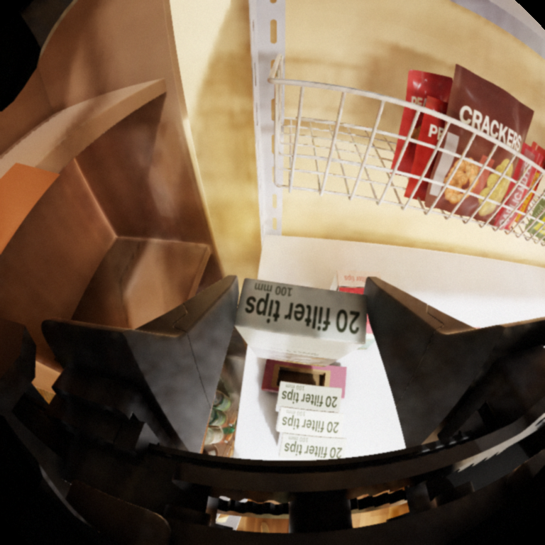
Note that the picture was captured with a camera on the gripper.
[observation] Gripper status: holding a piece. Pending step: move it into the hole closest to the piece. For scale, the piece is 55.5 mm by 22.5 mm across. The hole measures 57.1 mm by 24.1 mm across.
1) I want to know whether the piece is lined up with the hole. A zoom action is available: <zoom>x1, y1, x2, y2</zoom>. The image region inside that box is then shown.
<zoom>210, 220, 390, 400</zoom>
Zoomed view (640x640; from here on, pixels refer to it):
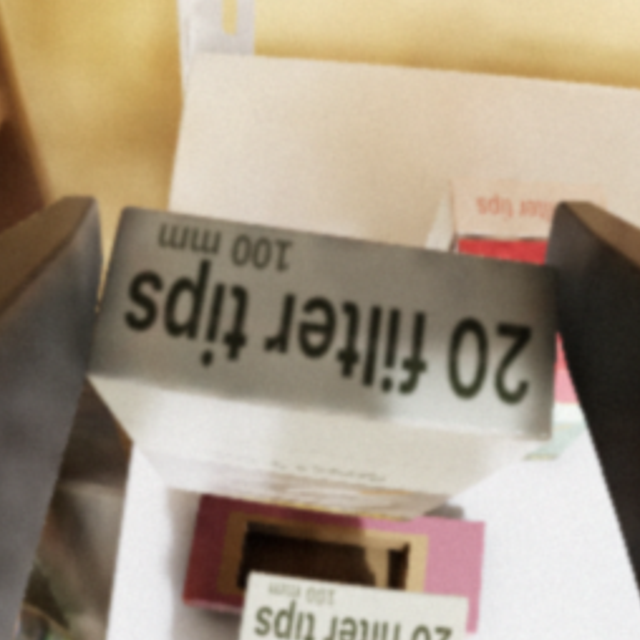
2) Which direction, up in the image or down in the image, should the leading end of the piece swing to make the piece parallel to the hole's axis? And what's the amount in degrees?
Down, 8°
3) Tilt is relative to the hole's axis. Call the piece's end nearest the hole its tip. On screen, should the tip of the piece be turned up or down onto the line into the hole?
down
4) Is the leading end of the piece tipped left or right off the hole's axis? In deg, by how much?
Right, 2°
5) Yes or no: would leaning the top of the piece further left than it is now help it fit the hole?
no
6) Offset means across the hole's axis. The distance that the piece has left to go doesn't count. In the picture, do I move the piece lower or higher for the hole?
Move it lower in the picture.
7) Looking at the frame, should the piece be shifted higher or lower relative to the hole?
Lower
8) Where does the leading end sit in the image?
(294, 458)
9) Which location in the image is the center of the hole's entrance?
(324, 565)
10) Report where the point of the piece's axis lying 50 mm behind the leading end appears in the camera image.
(307, 411)
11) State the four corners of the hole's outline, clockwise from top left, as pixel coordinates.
(246, 520), (410, 541), (403, 608), (235, 587)
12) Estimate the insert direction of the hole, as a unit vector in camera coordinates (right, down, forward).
[0.01, 0.57, 0.82]
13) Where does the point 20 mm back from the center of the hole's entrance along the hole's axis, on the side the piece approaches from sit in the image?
(330, 554)
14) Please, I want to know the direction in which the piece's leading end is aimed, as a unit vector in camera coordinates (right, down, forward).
[0.03, 0.45, 0.89]
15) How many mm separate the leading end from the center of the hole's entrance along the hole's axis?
Unclear from nearly end-on: probably 97 to 129 mm. A side view would settle it.
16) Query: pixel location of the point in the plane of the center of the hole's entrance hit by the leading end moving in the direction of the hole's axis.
(272, 553)
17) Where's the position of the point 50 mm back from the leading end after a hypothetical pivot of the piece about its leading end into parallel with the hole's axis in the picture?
(313, 372)
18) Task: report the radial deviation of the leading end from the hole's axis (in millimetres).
18.1 mm
